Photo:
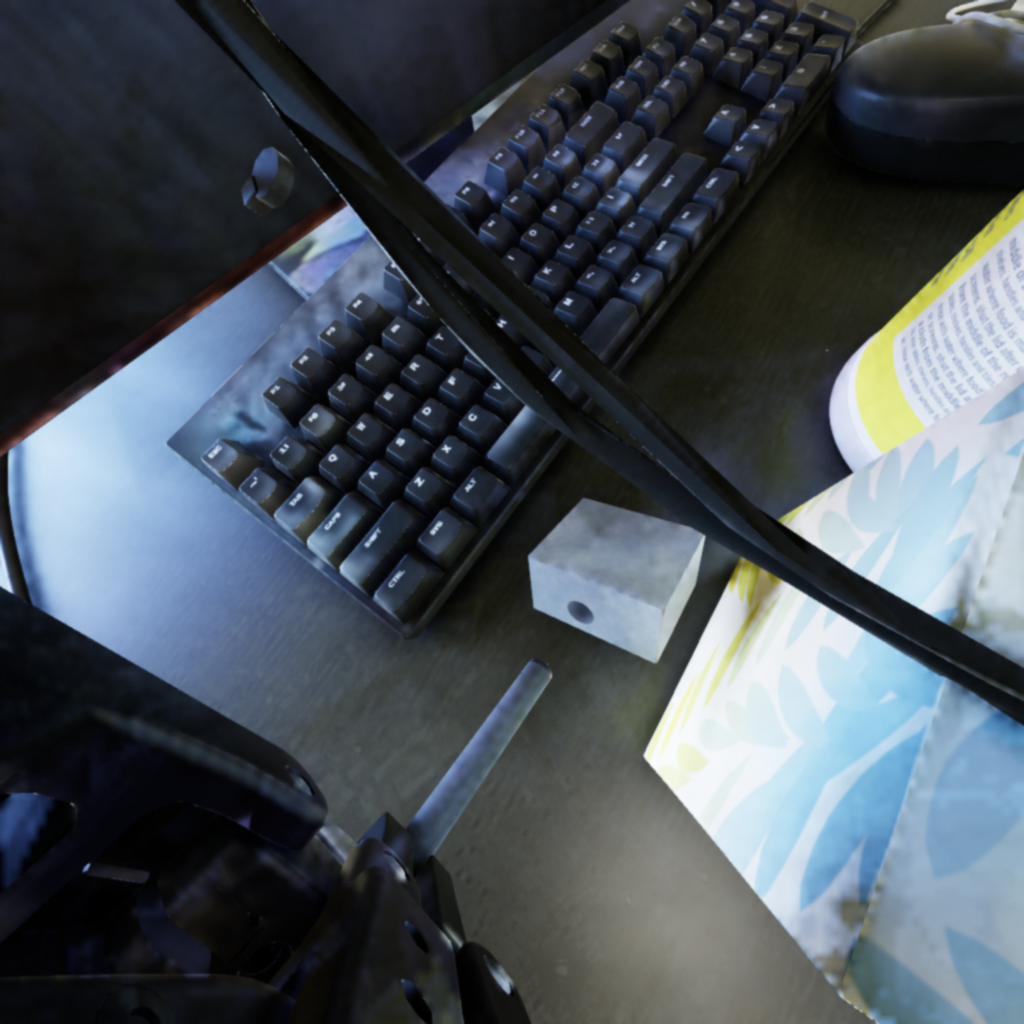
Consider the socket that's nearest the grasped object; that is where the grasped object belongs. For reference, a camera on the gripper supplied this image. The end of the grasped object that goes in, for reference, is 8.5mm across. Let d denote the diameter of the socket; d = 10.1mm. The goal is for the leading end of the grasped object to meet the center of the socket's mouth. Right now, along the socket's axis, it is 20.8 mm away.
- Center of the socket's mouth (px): (580, 612)
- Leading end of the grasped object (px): (544, 663)
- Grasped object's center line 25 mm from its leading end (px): (499, 727)
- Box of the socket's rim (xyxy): [567, 601, 593, 623]
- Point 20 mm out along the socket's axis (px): (549, 655)
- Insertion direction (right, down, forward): [0.58, -0.52, 0.63]
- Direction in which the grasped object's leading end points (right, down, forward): [0.55, -0.48, 0.68]
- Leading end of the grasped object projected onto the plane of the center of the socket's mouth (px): (575, 619)

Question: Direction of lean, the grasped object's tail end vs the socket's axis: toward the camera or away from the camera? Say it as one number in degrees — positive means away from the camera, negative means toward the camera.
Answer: -4

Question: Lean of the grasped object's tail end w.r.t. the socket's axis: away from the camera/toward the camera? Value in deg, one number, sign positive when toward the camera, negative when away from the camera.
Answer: +4

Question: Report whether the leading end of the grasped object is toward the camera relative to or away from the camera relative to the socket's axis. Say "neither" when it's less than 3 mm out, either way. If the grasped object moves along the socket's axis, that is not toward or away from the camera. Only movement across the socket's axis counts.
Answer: Away

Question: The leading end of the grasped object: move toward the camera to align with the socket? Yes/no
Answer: Yes
